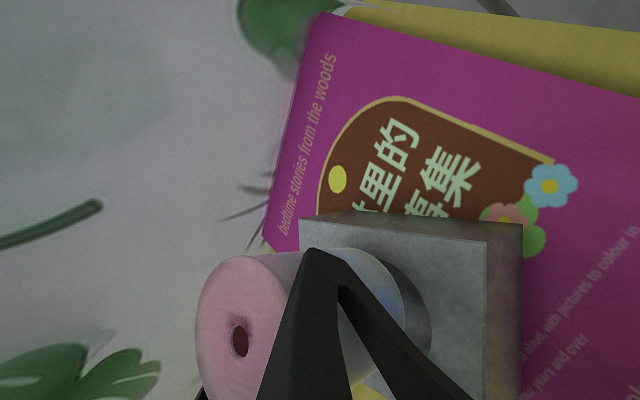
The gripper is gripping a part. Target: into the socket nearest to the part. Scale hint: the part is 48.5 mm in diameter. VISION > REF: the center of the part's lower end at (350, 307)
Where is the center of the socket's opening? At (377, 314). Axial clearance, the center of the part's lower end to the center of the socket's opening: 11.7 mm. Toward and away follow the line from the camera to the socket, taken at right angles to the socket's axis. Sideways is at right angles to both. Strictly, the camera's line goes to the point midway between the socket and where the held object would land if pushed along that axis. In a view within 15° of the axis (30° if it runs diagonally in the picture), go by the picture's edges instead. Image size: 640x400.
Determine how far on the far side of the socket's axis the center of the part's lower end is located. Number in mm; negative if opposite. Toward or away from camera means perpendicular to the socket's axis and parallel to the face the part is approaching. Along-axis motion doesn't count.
0
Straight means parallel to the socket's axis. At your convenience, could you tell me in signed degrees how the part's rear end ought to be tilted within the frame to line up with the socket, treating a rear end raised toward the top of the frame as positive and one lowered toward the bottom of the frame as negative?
-4°
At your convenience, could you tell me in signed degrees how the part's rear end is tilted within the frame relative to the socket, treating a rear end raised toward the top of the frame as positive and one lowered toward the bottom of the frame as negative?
+4°
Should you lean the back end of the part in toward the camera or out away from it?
away
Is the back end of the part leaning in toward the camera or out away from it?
toward
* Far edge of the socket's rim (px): (344, 330)
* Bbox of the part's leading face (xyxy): [306, 247, 406, 371]
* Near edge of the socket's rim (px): (419, 293)
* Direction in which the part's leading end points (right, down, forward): [0.63, 0.09, 0.77]
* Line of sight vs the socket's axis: 44 degrees
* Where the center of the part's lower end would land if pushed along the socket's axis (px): (368, 298)
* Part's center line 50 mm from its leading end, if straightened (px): (240, 360)
